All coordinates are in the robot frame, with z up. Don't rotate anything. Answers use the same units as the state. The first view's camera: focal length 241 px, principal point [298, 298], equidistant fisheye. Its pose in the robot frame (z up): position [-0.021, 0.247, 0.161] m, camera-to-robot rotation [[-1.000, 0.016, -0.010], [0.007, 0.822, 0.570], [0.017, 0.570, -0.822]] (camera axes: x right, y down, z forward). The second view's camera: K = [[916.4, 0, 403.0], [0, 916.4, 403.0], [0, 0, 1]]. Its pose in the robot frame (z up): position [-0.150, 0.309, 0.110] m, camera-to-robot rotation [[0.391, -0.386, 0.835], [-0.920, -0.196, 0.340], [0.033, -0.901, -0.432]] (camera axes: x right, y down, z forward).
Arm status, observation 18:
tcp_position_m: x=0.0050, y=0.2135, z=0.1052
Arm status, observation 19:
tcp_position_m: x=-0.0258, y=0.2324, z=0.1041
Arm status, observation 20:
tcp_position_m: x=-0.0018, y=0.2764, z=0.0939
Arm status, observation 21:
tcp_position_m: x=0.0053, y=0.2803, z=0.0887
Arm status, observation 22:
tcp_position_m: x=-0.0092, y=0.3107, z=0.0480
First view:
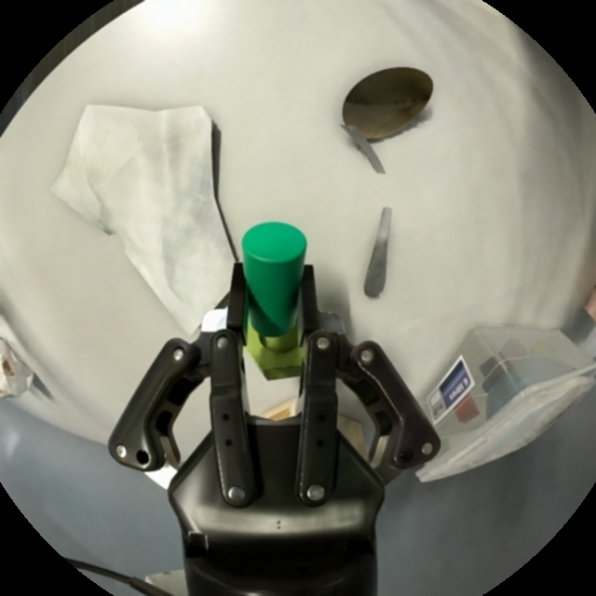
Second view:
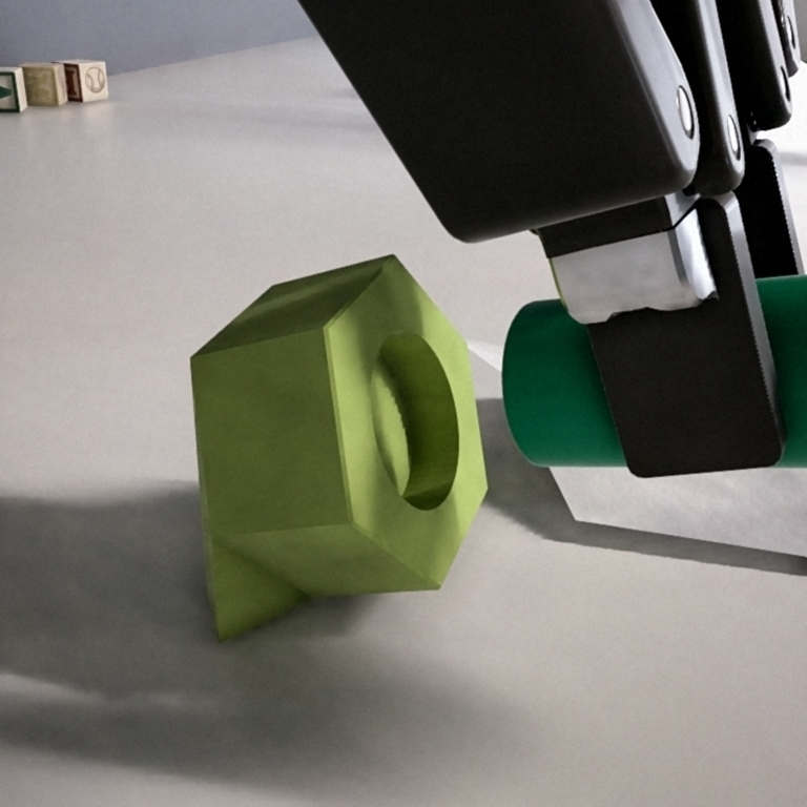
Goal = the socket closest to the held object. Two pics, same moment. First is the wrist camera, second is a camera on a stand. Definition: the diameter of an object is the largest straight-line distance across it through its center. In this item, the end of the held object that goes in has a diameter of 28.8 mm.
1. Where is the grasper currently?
x=-0.0092, y=0.3107, z=0.0480

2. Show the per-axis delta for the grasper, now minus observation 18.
x=-0.0142, y=0.0972, z=-0.0572
